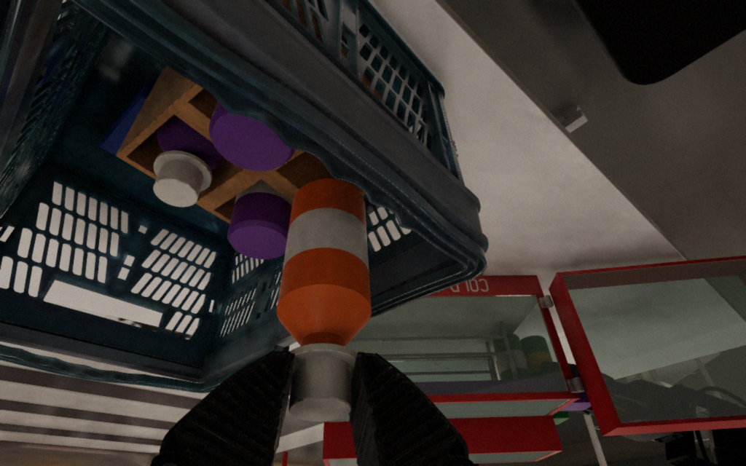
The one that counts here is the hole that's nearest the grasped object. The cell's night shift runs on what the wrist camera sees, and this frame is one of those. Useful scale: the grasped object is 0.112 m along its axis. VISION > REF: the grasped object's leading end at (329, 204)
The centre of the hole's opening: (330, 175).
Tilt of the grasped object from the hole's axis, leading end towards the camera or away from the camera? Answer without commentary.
Away
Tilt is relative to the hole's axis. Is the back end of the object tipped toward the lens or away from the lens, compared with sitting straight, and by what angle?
Toward the lens, 7°
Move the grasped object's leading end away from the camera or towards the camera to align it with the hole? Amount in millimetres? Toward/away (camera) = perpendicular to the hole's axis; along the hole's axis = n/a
3 mm away
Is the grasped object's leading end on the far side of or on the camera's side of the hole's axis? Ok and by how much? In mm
3 mm to the camera's side
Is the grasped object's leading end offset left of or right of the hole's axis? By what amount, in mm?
0 mm
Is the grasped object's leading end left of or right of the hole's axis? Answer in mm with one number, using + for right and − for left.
0
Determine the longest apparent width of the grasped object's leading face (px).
68
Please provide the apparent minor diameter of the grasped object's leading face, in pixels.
52
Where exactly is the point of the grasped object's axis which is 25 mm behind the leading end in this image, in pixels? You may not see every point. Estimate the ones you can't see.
(327, 236)
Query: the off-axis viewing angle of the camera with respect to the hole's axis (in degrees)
43
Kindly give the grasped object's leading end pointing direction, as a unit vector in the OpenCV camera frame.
[-0.05, -0.70, 0.71]
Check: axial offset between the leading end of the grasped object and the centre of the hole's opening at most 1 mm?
No
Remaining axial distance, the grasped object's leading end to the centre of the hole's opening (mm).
27 mm
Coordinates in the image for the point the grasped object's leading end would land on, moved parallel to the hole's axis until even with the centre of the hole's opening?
(330, 171)
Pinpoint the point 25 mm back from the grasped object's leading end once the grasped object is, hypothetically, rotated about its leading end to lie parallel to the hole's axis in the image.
(327, 240)
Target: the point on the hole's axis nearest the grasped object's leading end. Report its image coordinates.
(328, 208)
